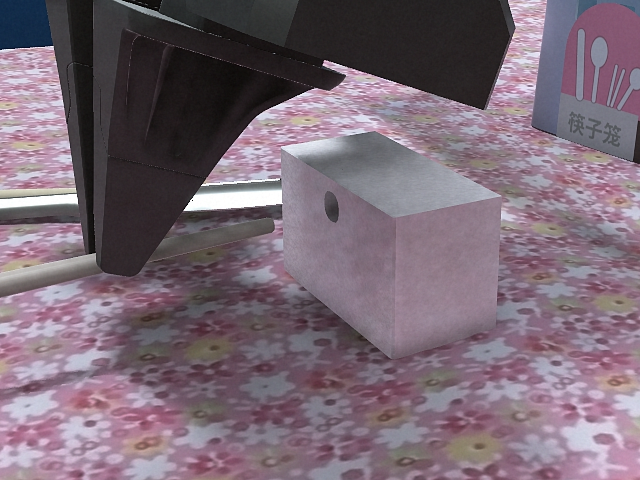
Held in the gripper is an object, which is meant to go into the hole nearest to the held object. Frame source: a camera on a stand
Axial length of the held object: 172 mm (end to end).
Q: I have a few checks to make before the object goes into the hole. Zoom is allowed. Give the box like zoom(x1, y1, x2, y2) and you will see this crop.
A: zoom(170, 90, 400, 320)
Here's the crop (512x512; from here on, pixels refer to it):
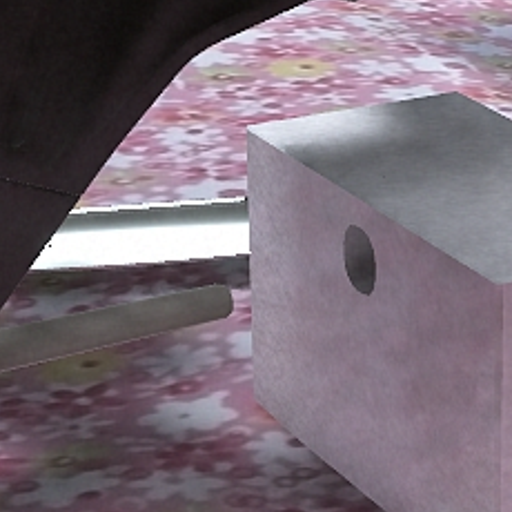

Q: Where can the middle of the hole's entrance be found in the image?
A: [359, 260]

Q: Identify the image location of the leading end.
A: [226, 299]

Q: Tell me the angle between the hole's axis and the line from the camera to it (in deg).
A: 64.6 deg

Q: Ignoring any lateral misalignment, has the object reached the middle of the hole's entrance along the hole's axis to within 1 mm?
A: No

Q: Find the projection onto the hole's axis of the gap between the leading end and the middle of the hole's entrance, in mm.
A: 18.3 mm

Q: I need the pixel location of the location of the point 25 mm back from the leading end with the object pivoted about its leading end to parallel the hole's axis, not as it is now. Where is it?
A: [45, 335]

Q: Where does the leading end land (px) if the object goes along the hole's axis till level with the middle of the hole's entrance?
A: [351, 275]

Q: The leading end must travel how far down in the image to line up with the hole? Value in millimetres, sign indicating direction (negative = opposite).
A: -1.8

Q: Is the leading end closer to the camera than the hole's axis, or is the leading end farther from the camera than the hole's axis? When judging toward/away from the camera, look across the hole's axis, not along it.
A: Farther

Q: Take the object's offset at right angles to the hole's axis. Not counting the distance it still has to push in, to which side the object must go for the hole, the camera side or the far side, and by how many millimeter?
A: To the camera side, 3.3 mm.
